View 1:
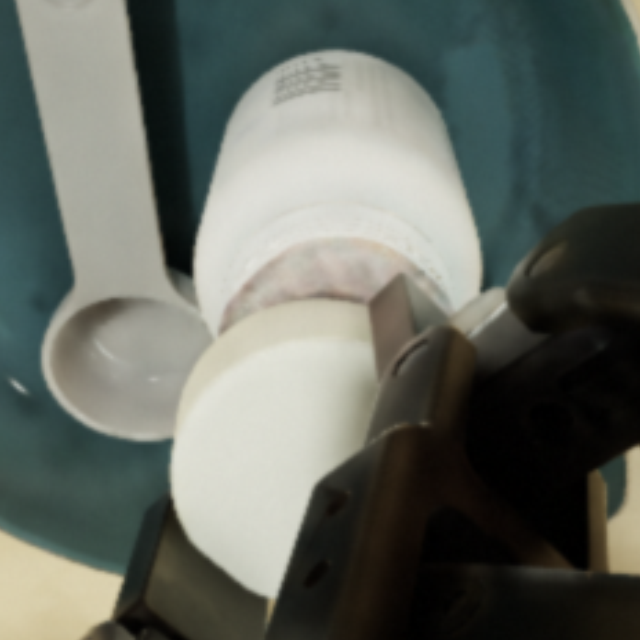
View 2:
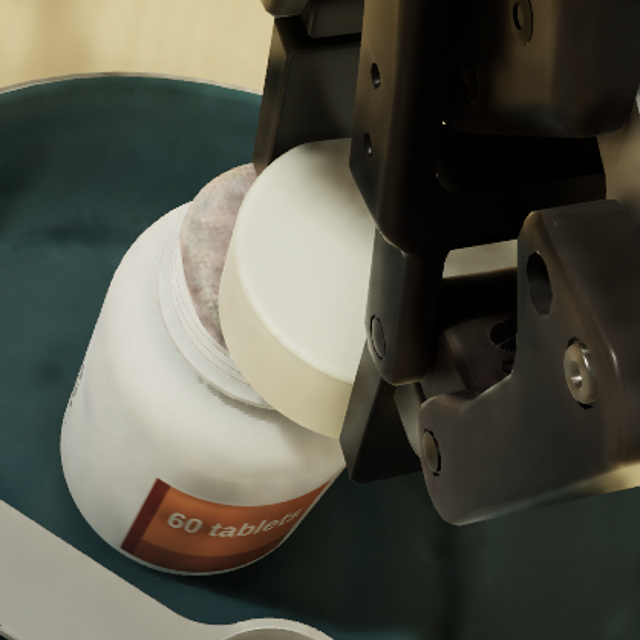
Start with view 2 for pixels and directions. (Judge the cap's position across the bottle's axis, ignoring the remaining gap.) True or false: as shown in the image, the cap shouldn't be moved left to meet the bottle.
False

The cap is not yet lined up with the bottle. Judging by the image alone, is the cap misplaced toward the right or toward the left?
Toward the right

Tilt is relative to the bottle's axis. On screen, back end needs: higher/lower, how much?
Lower, 6°

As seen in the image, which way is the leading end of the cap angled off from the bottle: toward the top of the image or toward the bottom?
bottom

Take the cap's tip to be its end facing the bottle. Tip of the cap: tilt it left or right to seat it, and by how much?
Left by 5°

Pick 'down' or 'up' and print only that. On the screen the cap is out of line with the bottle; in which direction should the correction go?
up
